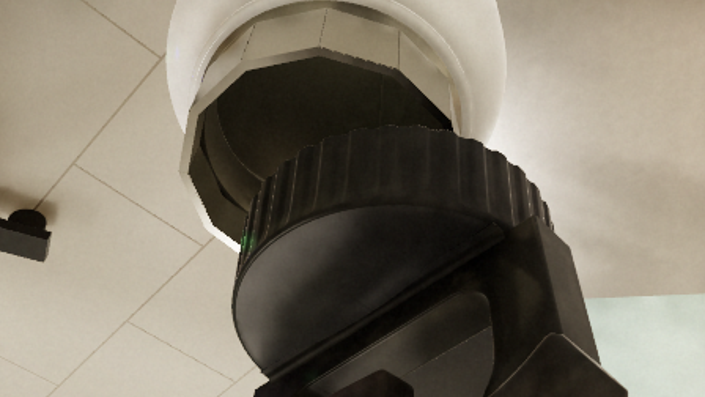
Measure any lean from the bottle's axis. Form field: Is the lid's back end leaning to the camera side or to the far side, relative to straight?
The back end leans 4.1° to the far side.

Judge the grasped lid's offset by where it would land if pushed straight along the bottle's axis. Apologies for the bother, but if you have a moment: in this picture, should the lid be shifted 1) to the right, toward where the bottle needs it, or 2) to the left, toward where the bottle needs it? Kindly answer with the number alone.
2

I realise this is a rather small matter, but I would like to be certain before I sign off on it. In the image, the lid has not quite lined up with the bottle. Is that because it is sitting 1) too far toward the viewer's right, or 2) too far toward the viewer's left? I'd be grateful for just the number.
1

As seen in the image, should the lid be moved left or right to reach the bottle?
Left

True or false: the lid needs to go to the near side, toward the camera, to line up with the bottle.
True

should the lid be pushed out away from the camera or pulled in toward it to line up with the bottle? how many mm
pulled in toward the camera, 12.9 mm
